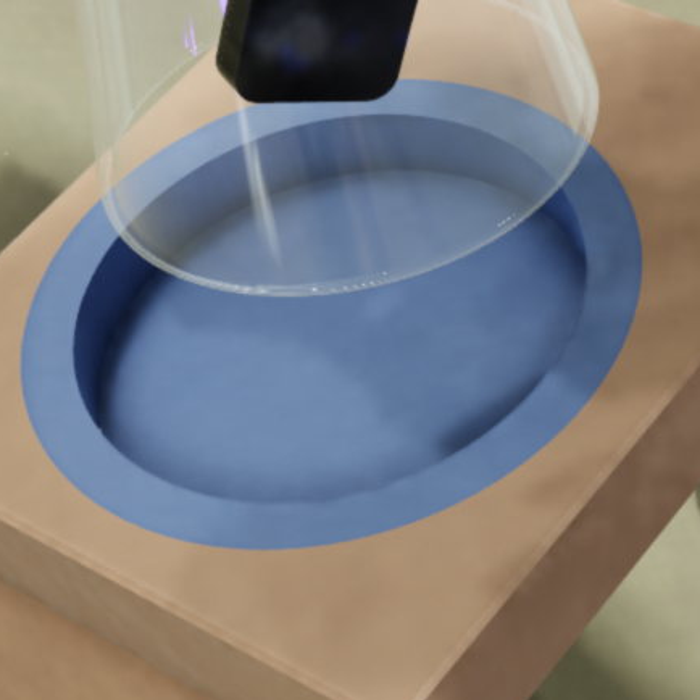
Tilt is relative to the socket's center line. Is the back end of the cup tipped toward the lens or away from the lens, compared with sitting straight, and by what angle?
Away from the lens, 5.4°
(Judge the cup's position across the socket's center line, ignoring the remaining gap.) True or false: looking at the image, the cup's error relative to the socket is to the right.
True
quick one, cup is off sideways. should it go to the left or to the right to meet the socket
to the left
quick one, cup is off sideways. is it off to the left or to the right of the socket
to the right
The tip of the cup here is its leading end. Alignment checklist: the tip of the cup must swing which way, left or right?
right
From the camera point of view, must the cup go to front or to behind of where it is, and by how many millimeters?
To front, 23.5 mm
